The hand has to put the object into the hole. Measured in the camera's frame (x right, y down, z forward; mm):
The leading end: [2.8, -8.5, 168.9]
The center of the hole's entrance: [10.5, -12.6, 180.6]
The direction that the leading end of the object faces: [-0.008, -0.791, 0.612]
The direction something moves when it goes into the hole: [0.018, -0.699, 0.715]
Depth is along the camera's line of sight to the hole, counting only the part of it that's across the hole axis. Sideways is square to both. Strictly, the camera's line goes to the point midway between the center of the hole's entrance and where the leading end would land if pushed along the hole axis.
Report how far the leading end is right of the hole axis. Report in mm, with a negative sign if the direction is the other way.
-7.3

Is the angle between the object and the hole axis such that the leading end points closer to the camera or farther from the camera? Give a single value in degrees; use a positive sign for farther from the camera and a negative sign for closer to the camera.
-7.9

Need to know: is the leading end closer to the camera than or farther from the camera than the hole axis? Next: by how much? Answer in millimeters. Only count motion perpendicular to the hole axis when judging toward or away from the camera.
Closer, 5.5 mm

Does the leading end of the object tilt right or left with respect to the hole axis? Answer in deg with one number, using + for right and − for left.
-1.2
